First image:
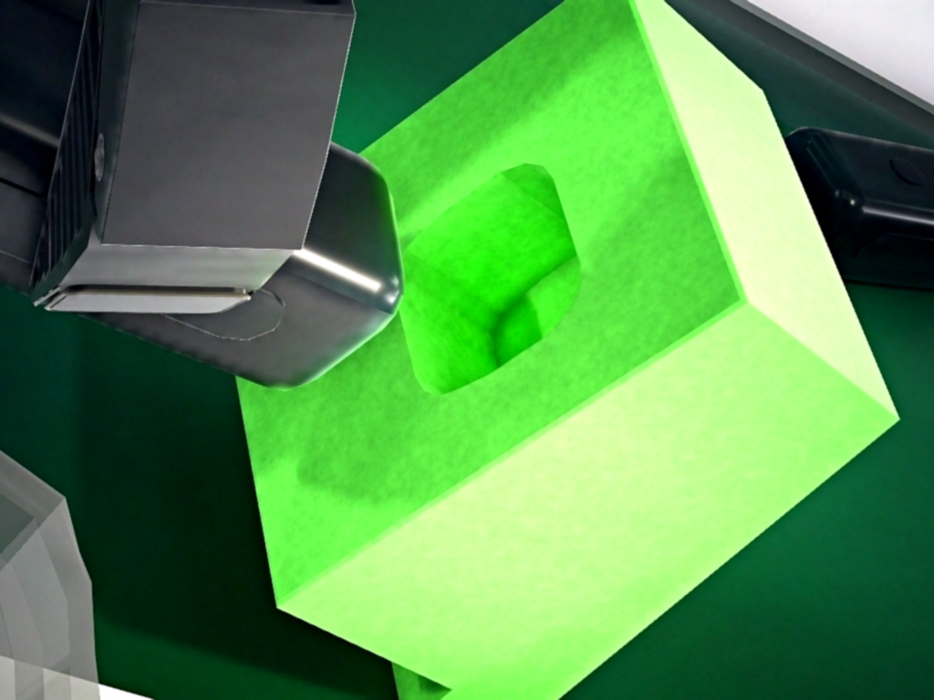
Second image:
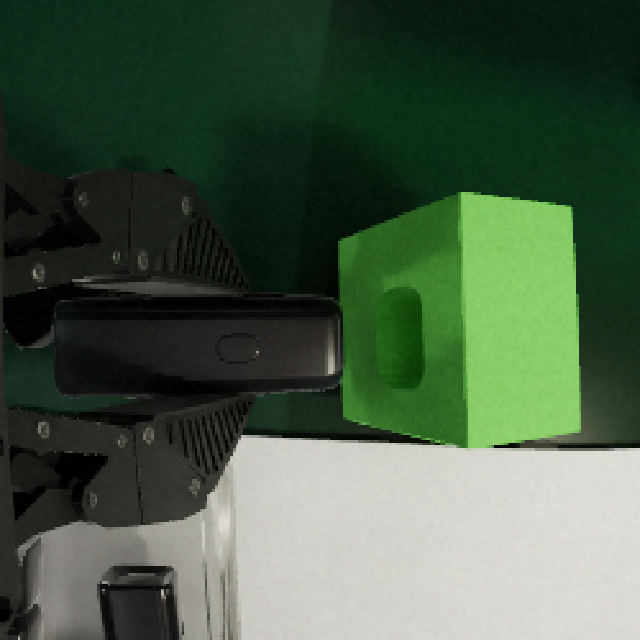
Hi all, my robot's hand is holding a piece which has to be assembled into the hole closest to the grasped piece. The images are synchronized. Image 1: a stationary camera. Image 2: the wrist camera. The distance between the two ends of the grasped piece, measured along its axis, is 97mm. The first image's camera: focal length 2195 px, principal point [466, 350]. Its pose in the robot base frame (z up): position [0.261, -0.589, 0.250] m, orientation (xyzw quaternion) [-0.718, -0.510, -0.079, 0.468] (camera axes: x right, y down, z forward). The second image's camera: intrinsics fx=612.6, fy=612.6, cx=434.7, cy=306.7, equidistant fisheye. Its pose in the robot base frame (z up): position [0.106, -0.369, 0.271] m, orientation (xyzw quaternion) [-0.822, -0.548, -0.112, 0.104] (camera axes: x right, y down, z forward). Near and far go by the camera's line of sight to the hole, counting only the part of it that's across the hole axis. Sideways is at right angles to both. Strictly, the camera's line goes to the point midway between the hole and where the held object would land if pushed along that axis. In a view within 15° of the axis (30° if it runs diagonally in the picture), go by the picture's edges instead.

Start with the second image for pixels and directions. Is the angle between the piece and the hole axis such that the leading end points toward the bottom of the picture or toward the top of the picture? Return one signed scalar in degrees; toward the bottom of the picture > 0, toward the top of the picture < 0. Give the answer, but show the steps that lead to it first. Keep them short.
Leading end at [336, 340]
50 mm back along its center line: [194, 344]
If it were straight, that would be at [196, 343]
The difference has a component of 0.9 px toward the bottom of the picture
At about 3.03 px/mm, that's 0.9 / 3.03 = 0.3 mm
Its back end leans asin(0.3 / 50) = 0° that way
Answer: 0
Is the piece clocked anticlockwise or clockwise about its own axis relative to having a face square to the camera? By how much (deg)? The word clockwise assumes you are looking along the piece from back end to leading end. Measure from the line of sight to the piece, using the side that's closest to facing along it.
clockwise, 6 degrees
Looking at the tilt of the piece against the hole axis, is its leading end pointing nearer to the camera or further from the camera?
nearer
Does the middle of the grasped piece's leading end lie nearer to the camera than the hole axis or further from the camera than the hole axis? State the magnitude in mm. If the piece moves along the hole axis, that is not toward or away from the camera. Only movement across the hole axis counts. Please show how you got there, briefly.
The second image: leading end at [336, 340], hole at [398, 338]
The first image: leading end at [345, 285], hole at [484, 277]
Let g be the gap along the axis, d the offset away from the second image's camera, and s the offset downward in the second image
s ≈ 0.2 mm
In the second image it looks 21.9 mm out along the axis: 0.88 g + 0.47 d = 21.9
In the first image it looks 13.3 mm across the axis (down is positive): 0.87 d + 0.5 s = 13.3
Solving: g = 16.8 mm, d = 15.2 mm
Answer: further, 15.2 mm
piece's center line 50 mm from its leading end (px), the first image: [81, 171]
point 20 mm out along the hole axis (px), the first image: [404, 223]
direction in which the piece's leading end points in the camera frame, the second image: [0.92, -0.01, 0.39]
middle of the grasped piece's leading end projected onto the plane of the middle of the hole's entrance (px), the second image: [379, 339]
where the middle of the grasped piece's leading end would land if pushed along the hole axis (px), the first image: [412, 328]
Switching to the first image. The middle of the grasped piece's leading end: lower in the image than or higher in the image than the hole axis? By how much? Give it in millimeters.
lower, 13.1 mm
